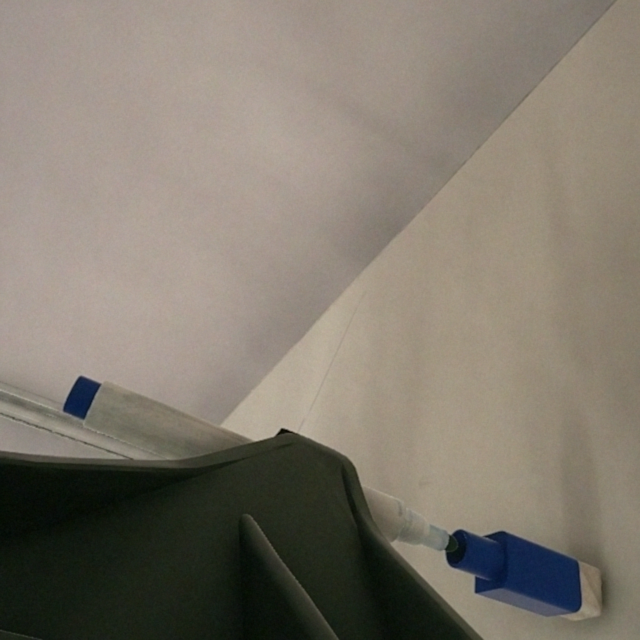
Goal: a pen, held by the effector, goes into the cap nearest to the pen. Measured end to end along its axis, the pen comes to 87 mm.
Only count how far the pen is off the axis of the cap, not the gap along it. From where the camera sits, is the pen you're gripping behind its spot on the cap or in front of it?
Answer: In front
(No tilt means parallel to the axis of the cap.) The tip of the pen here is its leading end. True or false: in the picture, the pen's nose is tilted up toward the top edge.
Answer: False
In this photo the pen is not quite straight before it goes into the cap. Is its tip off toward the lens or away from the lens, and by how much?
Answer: Toward the lens, 4.1°
